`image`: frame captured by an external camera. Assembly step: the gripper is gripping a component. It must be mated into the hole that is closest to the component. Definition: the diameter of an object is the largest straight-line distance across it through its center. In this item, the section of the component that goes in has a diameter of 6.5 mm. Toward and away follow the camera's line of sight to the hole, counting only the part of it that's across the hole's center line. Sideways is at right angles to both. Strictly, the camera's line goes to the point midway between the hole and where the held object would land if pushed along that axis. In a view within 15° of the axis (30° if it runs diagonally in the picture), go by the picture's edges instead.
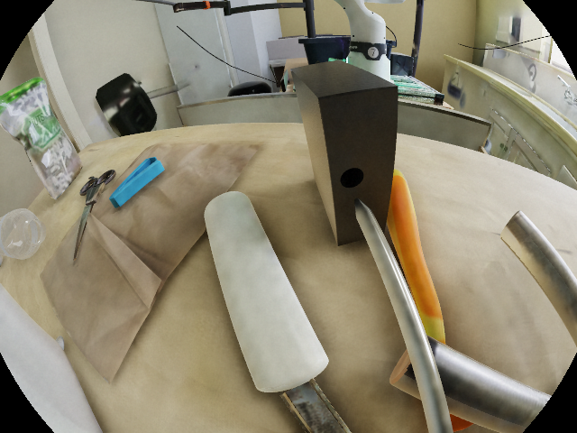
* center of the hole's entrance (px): (352, 178)
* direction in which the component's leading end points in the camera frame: [-0.15, -0.72, 0.67]
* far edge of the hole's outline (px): (356, 186)
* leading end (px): (356, 199)
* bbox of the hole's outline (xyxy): [340, 168, 363, 187]

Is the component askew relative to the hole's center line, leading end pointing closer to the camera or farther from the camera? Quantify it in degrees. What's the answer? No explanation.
closer, 0.9°
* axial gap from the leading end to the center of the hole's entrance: 2.5 mm

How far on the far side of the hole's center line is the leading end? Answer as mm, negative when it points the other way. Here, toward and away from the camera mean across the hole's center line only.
9.2

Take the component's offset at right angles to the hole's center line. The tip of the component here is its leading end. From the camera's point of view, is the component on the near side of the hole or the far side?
The far side.
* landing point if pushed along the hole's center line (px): (354, 195)
